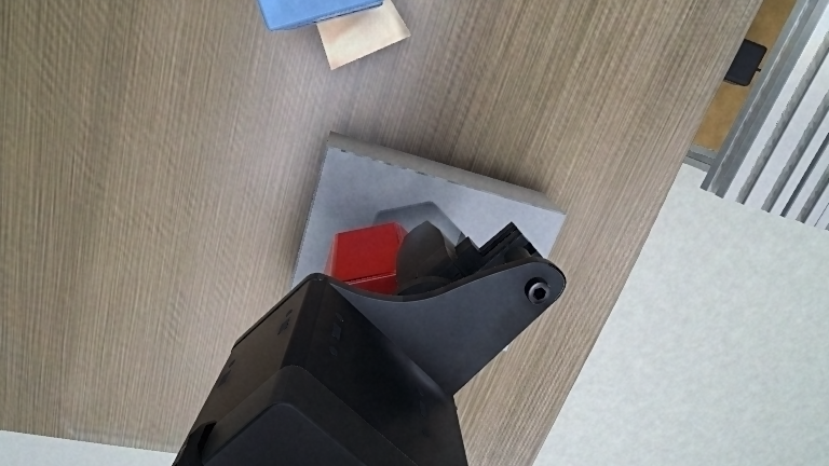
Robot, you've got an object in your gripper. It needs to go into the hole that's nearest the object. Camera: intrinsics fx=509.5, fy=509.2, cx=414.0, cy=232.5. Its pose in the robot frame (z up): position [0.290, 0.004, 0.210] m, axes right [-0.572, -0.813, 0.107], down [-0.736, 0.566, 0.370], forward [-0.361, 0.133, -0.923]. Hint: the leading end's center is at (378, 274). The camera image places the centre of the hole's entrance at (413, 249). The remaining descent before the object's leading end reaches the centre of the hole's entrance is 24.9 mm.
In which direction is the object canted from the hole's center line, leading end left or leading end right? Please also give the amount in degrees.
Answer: 0°
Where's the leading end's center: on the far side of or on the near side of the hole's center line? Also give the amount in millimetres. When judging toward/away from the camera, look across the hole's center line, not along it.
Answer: Near side, 3.8 mm
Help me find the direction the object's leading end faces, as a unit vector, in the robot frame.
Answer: [0.00, 0.00, -1.00]
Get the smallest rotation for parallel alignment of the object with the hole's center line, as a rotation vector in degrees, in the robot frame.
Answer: [0, 0, 0]
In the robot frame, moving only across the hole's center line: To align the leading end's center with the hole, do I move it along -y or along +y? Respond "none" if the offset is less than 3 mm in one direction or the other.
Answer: -y
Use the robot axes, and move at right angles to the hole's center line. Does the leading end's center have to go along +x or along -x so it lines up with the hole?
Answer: -x
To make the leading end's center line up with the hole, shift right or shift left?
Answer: Right
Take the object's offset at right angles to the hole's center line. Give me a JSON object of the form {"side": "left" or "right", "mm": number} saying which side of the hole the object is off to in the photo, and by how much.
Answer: {"side": "left", "mm": 15.7}
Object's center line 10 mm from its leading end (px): (379, 287)
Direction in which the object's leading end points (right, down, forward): [-0.11, -0.37, 0.92]
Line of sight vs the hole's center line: 24°
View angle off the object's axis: 26°
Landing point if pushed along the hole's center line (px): (375, 248)
